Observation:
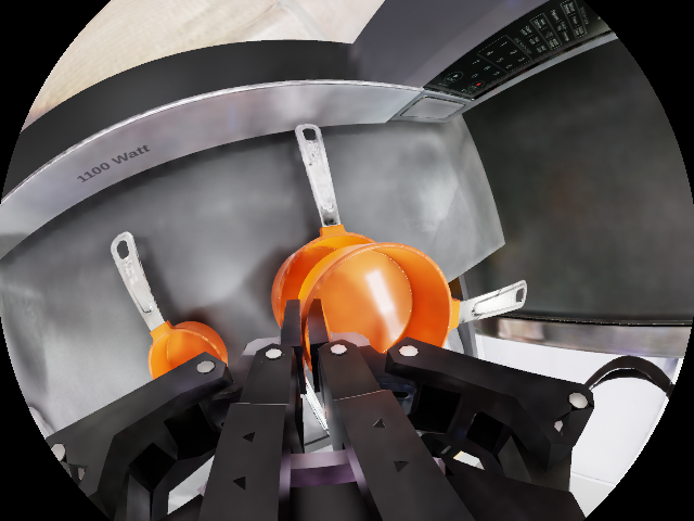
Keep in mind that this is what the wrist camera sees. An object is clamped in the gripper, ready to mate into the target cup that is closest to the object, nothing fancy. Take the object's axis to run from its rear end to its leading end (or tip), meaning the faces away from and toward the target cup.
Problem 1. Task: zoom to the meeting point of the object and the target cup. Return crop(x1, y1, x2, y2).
crop(200, 170, 440, 410)
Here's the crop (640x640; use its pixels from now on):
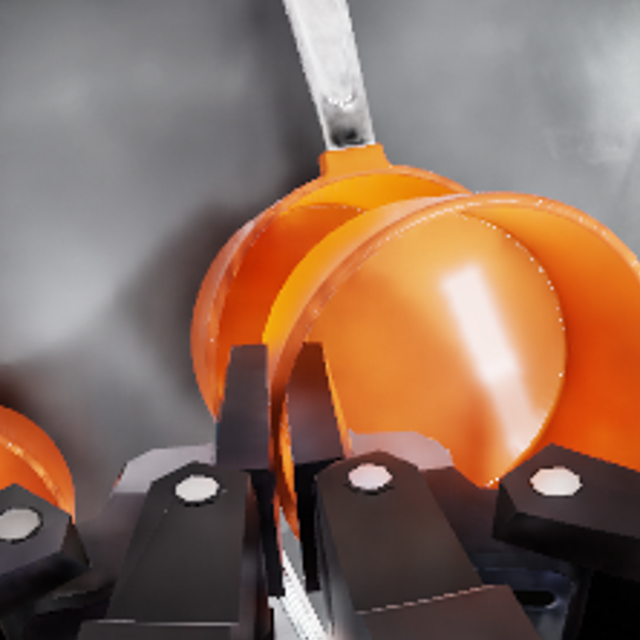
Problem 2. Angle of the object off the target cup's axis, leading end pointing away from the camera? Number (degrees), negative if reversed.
5.5
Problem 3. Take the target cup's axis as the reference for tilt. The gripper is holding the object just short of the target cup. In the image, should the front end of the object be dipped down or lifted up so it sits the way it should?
down
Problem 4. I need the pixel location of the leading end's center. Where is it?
[427, 367]
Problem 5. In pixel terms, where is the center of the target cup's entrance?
[397, 353]
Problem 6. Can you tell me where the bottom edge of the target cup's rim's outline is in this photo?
[353, 525]
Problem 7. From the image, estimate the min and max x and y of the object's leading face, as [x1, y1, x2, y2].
[259, 198, 571, 516]
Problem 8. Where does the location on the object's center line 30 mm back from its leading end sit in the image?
[487, 415]
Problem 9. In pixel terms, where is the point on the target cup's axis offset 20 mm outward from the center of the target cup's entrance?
[438, 363]
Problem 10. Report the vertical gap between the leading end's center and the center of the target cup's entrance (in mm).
17.0 mm
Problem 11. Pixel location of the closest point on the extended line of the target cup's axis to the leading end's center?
[431, 361]
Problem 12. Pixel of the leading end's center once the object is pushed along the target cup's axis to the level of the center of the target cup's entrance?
[393, 358]
